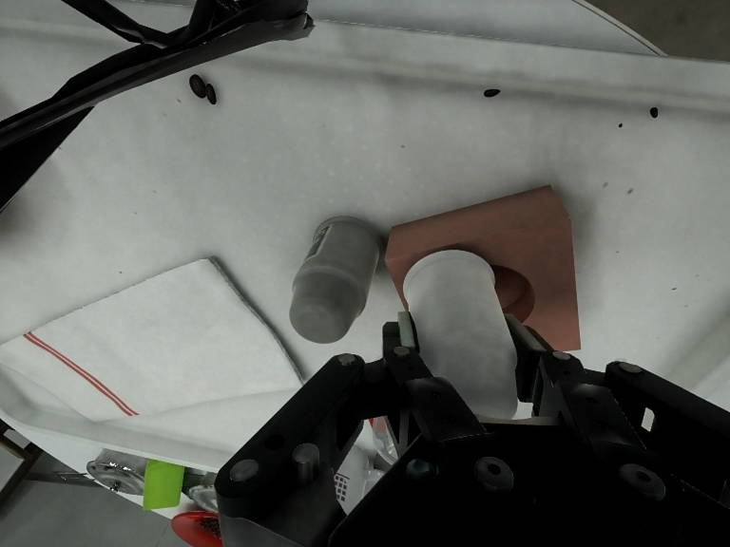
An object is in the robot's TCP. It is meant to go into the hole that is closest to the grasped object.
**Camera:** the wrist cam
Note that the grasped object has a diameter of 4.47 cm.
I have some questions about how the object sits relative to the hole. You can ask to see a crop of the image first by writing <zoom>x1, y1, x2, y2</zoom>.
<zoom>290, 180, 630, 520</zoom>
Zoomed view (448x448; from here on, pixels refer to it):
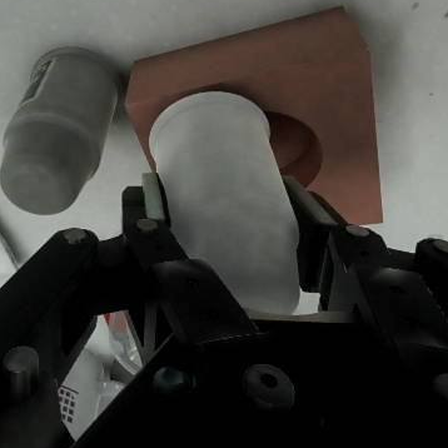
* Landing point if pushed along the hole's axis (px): (207, 131)

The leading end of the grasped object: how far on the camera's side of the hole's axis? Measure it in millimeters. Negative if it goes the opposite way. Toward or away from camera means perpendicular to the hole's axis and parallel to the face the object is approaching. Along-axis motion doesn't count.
17.1

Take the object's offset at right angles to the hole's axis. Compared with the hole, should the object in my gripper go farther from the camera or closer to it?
It should go farther from the camera.
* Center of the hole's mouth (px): (255, 161)

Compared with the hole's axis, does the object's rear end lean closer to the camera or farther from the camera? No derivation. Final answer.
Farther
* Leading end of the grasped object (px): (207, 137)
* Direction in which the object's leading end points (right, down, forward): [0.05, -0.62, 0.79]

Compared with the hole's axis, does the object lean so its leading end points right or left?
Left

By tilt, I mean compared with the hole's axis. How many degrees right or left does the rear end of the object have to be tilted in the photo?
6° left.
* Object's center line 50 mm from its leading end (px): (230, 245)
